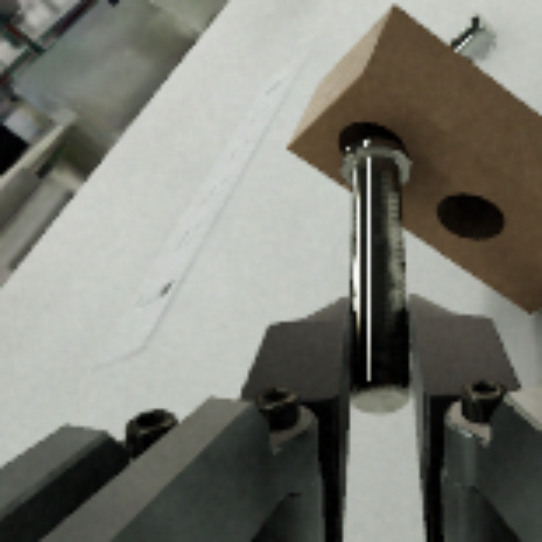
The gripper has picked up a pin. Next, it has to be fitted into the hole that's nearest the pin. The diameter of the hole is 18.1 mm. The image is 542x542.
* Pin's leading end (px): (376, 160)
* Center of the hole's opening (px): (372, 148)
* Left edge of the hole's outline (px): (338, 135)
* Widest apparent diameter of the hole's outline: 71 px
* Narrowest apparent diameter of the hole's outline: 48 px
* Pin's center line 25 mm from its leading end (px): (377, 246)
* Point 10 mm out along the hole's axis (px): (361, 177)
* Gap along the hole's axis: 4 mm
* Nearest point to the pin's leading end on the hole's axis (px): (367, 160)
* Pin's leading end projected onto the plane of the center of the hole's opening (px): (380, 148)
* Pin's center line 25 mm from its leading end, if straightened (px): (345, 242)

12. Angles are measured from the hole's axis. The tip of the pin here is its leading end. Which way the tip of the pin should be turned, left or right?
It should be turned to the right.

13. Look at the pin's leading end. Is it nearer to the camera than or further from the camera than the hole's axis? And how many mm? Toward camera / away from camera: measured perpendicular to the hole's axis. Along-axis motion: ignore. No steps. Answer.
1 mm nearer
